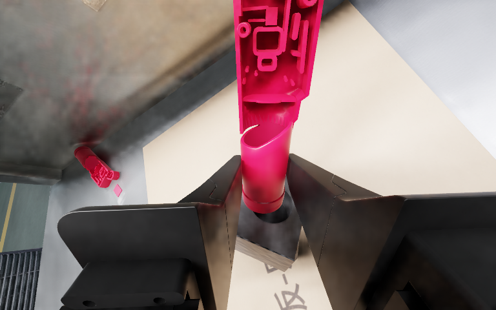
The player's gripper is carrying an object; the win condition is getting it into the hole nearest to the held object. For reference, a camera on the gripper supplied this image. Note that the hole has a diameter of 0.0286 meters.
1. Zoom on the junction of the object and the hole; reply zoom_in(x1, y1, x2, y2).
zoom_in(130, 10, 400, 280)
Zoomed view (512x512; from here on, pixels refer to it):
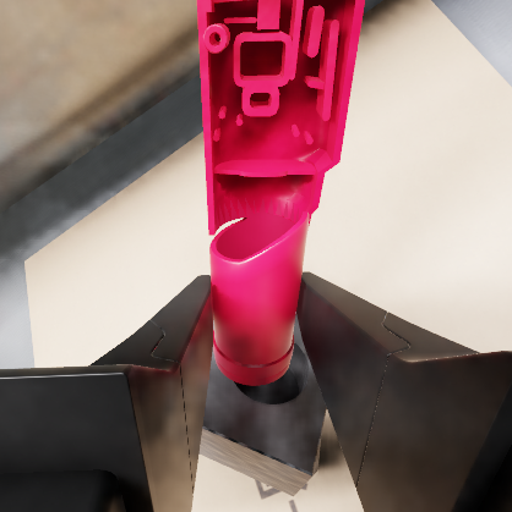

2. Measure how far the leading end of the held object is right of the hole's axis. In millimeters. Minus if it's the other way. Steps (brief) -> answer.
Leading end at (252, 355), hole at (269, 365)
Gap along the axis ≈ 6.1 mm
Pushed straight in, it lands at (250, 363)
Its miss has a component of 18.1 px left
Scale that way ≈ 2.82 px/mm
Offset = 18.1 / 2.82 = 6.4 mm
=> -6.4

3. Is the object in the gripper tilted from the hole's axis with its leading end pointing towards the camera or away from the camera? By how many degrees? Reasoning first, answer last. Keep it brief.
Leading end at (252, 355)
50 mm back along its center line: (257, 227)
If it were straight, that would be at (271, 254)
The difference has a component of 26.5 px away from the camera
At about 2.68 px/mm, that's 26.5 / 2.68 = 9.9 mm
Its back end leans asin(9.9 / 50) = 11° that way, so its leading end points towards the camera
=> Towards, 11 degrees

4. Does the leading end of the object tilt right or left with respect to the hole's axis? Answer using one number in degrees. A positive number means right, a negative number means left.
6
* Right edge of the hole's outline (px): (308, 375)
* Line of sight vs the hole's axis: 29 degrees
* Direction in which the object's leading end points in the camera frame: [0.02, 0.81, 0.59]
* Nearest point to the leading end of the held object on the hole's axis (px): (271, 356)
